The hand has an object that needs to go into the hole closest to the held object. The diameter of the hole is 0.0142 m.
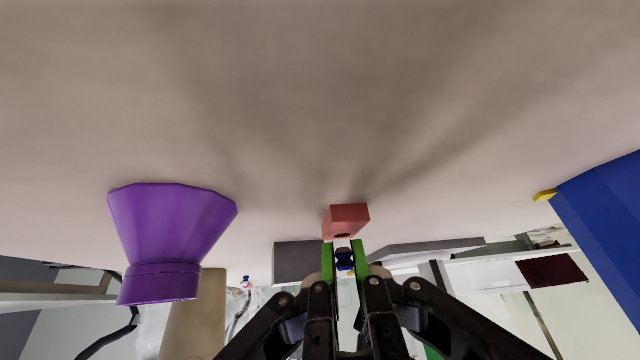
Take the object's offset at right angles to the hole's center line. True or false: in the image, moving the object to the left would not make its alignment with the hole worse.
False
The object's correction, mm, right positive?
1.5 mm
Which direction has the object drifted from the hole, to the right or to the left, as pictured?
It has drifted to the left.
